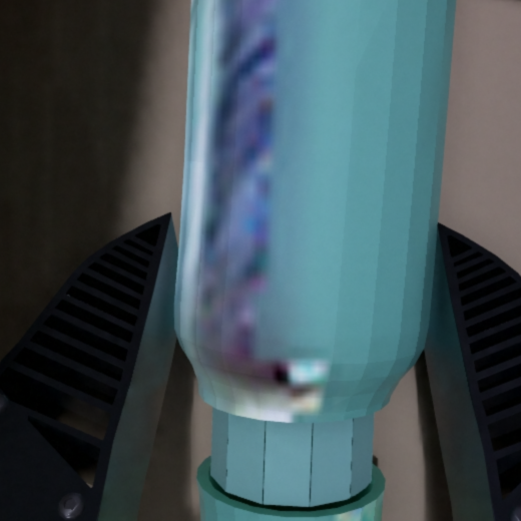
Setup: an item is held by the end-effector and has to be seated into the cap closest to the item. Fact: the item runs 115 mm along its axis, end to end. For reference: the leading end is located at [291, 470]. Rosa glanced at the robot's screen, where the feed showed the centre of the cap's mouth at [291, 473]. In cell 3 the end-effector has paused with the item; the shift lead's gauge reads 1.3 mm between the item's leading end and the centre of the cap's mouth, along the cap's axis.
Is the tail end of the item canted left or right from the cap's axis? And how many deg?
Left, 1 deg

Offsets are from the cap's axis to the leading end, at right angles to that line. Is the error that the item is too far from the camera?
No

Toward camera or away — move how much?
1.5 mm away from the camera.
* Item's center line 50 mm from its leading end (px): [300, 237]
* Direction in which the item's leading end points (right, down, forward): [-0.04, 1.00, 0.06]
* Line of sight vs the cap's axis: 68 deg
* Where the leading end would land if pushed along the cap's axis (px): [291, 476]
